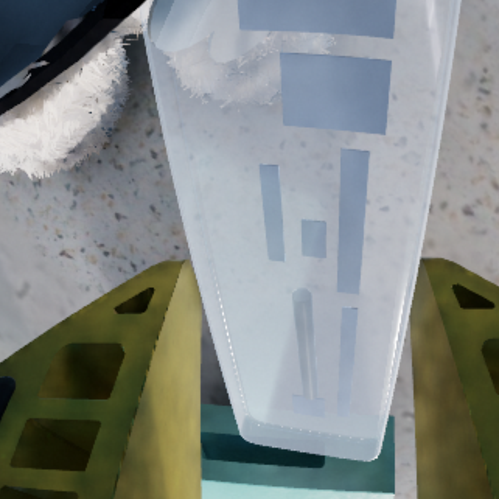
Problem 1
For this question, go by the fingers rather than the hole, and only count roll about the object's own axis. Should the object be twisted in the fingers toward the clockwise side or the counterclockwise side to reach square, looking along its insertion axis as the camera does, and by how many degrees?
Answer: the counterclockwise side, 11 degrees
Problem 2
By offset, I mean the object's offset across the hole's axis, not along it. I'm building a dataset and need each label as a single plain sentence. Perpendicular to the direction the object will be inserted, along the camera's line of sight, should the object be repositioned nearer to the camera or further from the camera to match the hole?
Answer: It should be repositioned further from the camera.
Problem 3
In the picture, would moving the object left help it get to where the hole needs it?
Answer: Yes
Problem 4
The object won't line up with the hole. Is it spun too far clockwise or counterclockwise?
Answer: It's spun 6° too far clockwise.
